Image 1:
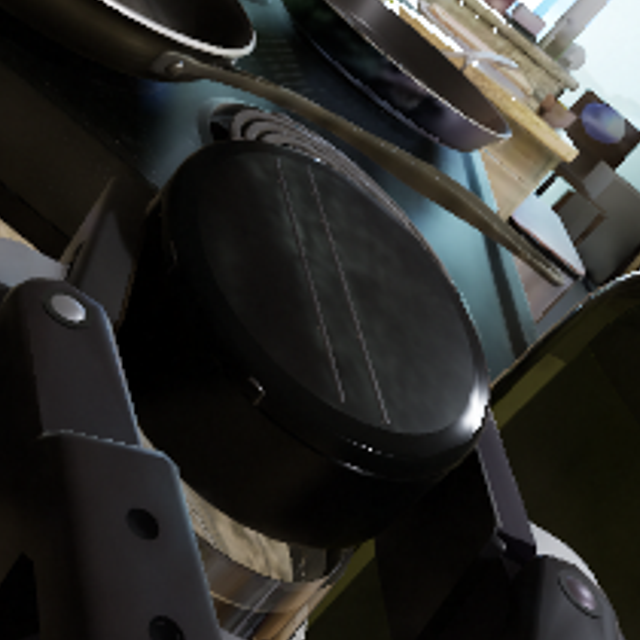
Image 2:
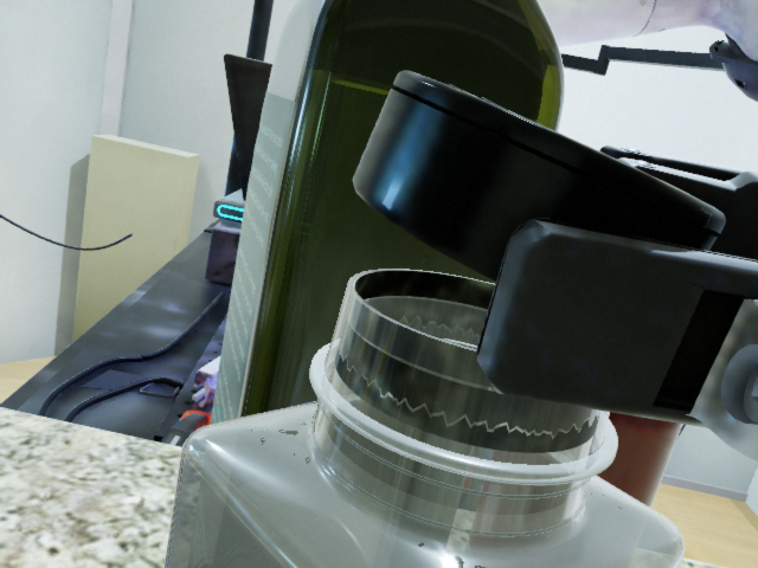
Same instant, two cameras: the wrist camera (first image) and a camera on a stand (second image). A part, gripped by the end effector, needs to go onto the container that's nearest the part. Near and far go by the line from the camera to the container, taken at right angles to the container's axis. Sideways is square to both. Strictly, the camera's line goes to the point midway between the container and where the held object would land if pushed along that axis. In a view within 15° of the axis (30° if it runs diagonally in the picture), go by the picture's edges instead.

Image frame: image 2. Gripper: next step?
Swing the part's back end 12 degrees left, pivoting on its leading end. Move the part 3 mm to the far side. Then slide it straight on.
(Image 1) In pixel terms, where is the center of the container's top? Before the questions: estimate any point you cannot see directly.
(231, 431)
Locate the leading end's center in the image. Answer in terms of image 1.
(262, 362)
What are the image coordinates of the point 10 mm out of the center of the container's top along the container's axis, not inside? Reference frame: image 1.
(273, 385)
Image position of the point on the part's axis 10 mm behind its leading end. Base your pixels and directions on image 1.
(301, 320)
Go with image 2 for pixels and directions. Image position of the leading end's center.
(502, 248)
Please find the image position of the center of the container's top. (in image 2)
(482, 307)
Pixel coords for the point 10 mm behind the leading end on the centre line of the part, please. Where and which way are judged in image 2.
(530, 193)
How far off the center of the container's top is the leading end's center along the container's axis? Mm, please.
12 mm
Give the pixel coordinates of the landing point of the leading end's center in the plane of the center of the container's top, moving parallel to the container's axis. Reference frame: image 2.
(484, 313)
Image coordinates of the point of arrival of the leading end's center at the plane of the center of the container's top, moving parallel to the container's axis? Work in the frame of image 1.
(213, 416)
